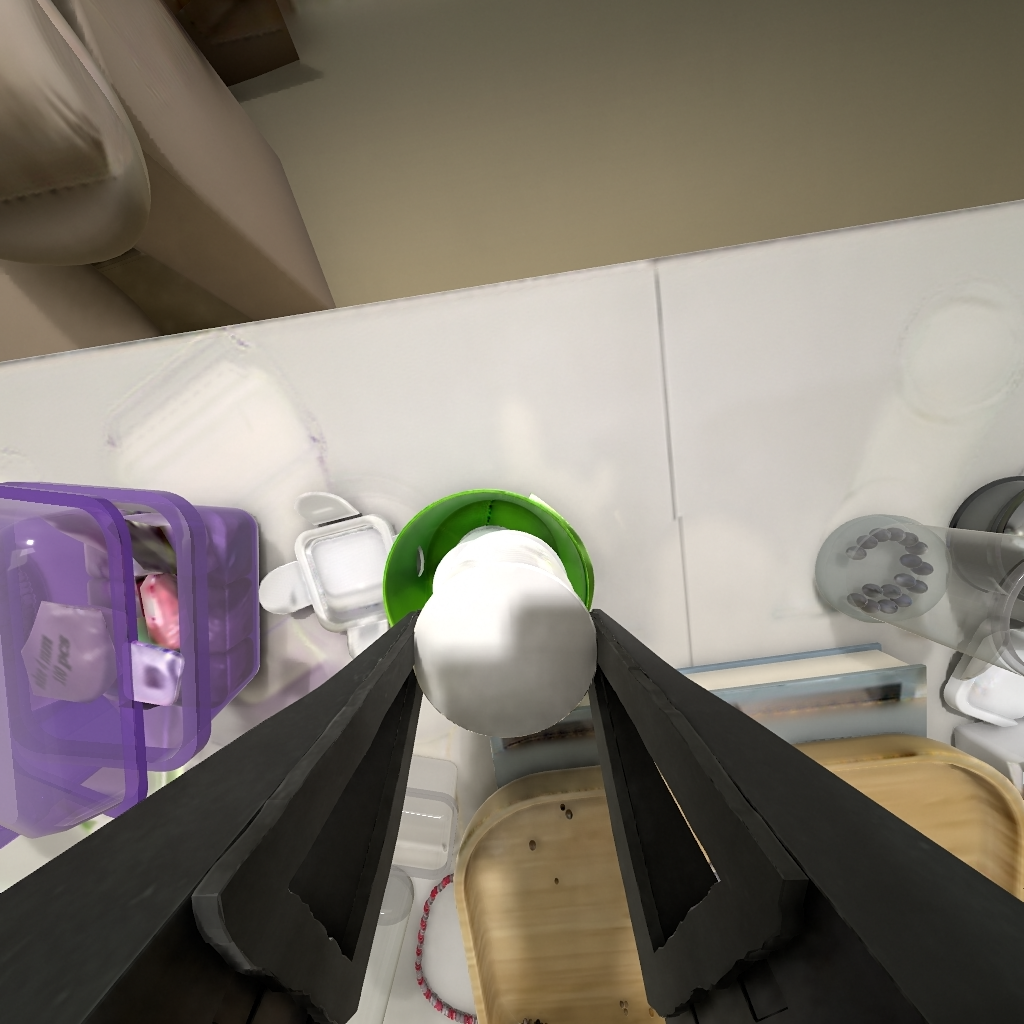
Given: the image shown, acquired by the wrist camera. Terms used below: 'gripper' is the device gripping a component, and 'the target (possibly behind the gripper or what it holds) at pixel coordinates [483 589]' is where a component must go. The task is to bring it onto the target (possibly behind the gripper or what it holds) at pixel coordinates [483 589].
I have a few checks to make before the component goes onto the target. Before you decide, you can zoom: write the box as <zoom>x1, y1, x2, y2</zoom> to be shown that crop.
<zoom>340, 470, 640, 770</zoom>
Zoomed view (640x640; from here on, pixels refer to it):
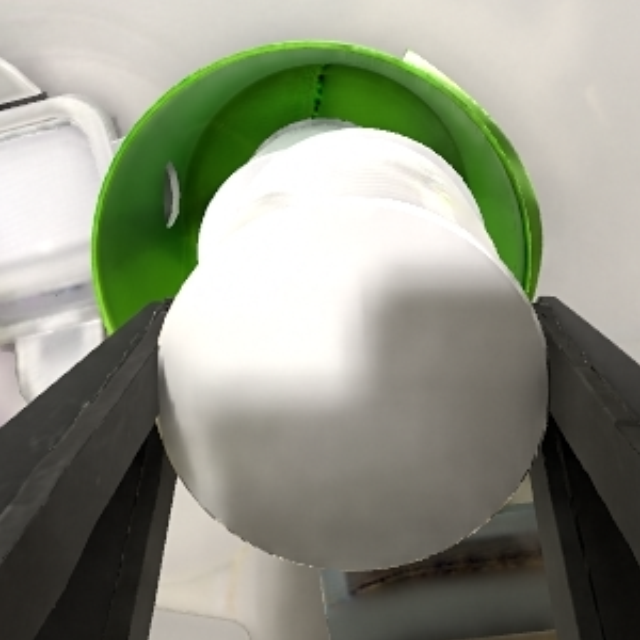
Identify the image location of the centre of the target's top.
[305, 255]
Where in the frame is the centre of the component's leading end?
[358, 253]
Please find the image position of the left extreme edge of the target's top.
[198, 232]
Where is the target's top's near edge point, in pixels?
[328, 149]
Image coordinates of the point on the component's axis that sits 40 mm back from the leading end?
[353, 368]
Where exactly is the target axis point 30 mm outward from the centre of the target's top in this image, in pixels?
[286, 314]
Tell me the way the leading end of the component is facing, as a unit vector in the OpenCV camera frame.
[0.00, -0.13, 0.99]
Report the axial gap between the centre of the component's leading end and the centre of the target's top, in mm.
21.7 mm
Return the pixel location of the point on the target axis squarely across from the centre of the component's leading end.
[293, 295]
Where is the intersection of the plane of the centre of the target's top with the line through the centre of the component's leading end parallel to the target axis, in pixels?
[361, 219]
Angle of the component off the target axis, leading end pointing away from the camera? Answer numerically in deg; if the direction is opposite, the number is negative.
-1
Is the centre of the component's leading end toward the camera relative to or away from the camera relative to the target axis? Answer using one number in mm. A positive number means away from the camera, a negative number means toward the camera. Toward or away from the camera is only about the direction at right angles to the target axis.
-10.9
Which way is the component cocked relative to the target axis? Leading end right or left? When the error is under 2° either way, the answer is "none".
none
